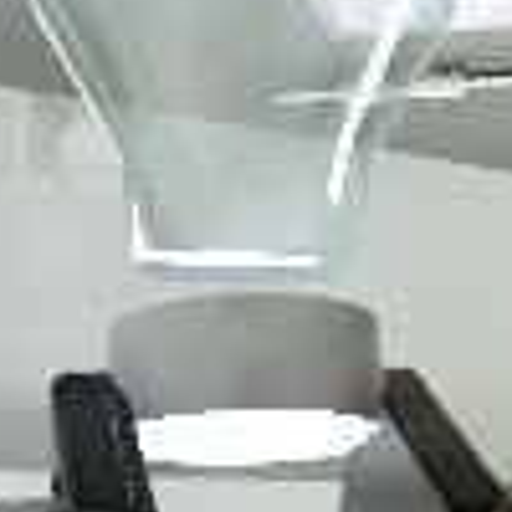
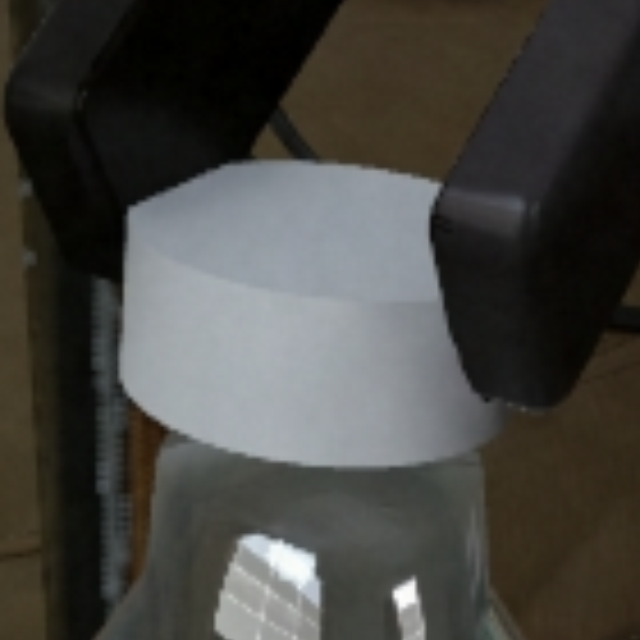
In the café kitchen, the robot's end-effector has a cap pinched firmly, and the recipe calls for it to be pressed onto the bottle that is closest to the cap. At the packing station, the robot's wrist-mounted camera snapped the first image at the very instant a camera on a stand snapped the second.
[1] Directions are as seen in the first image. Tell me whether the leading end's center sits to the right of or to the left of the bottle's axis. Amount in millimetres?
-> 0 mm

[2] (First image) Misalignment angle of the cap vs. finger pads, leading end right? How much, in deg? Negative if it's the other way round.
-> 1

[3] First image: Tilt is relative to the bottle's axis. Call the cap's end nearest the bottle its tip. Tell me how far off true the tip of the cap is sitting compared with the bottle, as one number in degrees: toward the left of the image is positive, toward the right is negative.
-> 2°

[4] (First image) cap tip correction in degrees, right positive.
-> 2

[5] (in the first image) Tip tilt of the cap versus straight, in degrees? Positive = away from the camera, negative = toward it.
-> +7°
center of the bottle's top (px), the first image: [247, 265]
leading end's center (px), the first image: [243, 330]
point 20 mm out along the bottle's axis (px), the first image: [246, 448]
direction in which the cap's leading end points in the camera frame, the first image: [0.02, -0.94, 0.33]
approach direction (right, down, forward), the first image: [0.03, -0.98, 0.22]
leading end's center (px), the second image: [317, 380]
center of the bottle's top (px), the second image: [320, 461]
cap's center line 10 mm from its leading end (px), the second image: [331, 252]
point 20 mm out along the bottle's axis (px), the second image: [329, 218]
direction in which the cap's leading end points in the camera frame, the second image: [-0.08, 0.86, 0.51]
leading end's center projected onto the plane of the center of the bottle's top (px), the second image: [314, 463]
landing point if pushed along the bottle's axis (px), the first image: [243, 265]
